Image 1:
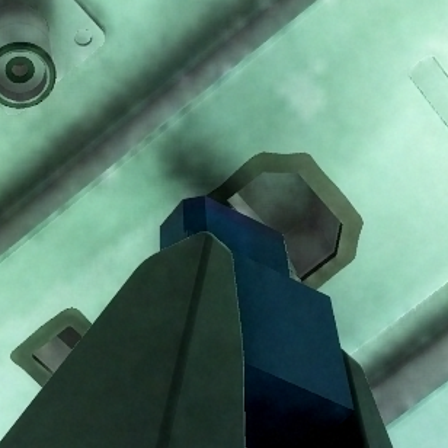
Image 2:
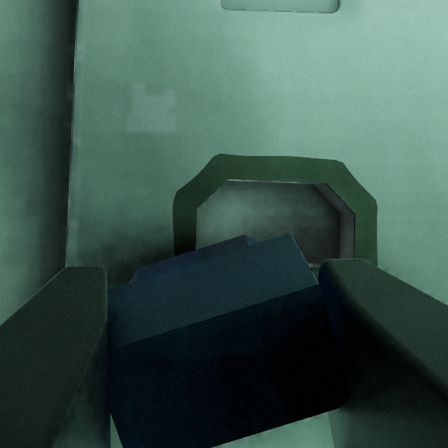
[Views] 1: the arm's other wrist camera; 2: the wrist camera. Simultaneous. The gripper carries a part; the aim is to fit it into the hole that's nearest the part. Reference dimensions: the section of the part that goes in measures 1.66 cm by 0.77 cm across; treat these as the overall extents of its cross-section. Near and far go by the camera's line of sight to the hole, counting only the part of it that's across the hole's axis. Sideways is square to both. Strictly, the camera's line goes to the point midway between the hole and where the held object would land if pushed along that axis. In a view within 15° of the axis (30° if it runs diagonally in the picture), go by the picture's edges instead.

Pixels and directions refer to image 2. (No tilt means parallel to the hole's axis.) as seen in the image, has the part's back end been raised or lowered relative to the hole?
it's been lowered.

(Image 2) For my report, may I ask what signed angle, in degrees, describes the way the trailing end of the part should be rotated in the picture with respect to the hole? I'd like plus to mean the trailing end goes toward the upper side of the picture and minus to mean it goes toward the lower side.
+15°

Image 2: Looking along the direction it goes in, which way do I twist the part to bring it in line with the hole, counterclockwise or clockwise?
Twist it 22° clockwise.

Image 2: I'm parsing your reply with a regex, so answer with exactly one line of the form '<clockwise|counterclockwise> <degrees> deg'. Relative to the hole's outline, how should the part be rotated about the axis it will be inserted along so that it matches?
clockwise 22 deg

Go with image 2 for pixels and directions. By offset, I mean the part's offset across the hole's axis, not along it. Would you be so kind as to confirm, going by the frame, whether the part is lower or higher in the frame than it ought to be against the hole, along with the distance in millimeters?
Lower, 6.6 mm

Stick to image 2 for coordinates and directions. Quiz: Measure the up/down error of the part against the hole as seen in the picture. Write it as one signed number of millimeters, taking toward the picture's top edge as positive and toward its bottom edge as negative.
-6.6 mm

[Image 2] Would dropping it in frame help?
No

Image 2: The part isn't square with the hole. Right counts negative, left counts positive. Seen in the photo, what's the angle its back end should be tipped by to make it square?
3°

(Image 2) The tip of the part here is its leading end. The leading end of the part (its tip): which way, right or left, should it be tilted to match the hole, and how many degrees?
Right, 3°

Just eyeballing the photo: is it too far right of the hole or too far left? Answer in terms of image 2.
It's too far left.

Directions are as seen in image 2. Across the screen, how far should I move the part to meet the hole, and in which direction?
9.1 mm to the right

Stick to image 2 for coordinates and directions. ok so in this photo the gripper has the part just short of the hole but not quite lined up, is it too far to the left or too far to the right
too far to the left
